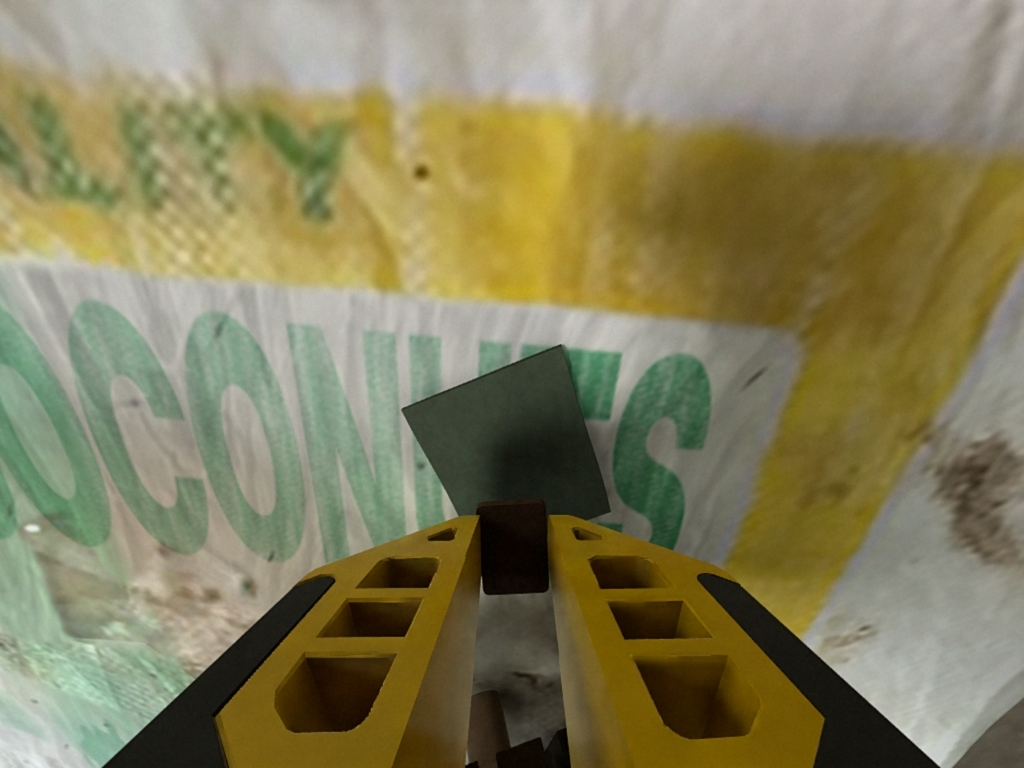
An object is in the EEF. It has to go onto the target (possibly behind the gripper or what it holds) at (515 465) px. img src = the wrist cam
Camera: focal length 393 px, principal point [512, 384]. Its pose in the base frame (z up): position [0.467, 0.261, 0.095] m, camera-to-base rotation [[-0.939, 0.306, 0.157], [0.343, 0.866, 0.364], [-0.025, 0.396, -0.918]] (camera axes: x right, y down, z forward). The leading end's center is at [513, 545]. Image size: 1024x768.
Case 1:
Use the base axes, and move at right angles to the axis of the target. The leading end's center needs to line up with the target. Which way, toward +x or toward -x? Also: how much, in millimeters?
2.0 mm -x
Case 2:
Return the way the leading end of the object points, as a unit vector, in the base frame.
[0.08, 0.16, -0.98]
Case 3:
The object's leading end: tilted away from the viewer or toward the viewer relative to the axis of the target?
away
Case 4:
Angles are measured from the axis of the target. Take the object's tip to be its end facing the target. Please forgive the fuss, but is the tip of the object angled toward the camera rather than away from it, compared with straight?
No
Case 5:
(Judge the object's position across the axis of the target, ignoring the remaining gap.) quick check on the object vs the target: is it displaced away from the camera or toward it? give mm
away from the camera, 5.8 mm
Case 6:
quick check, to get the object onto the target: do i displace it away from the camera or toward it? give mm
toward the camera, 5.8 mm
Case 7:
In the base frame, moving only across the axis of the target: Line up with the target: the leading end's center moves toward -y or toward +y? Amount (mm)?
5.5 mm -y
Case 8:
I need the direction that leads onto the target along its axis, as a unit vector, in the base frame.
[0.00, 0.00, -1.00]
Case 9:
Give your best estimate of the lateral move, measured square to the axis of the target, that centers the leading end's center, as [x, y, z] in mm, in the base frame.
[-2.0, -5.5, 0.0]
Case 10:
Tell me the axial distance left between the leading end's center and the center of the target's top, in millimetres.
24.1
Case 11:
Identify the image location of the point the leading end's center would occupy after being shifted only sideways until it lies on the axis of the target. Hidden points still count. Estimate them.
[513, 526]
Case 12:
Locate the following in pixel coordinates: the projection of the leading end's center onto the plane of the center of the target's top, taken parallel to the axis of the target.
[515, 482]
